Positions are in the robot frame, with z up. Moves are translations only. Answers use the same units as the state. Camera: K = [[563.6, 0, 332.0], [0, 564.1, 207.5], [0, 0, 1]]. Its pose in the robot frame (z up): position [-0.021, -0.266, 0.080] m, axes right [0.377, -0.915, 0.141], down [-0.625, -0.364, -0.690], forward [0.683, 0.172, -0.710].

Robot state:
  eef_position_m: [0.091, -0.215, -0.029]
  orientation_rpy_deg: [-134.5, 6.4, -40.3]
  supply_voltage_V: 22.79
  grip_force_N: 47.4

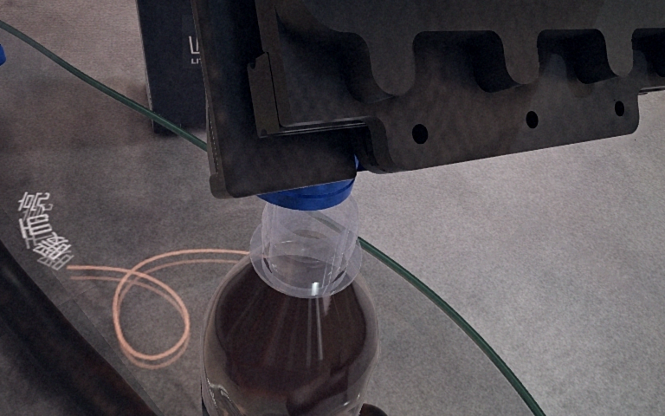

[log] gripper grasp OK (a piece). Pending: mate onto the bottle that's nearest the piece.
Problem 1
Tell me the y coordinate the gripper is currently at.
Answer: -0.215

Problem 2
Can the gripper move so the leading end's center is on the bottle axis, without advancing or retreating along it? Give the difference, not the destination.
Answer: [-0.001, -0.007, 0.000]
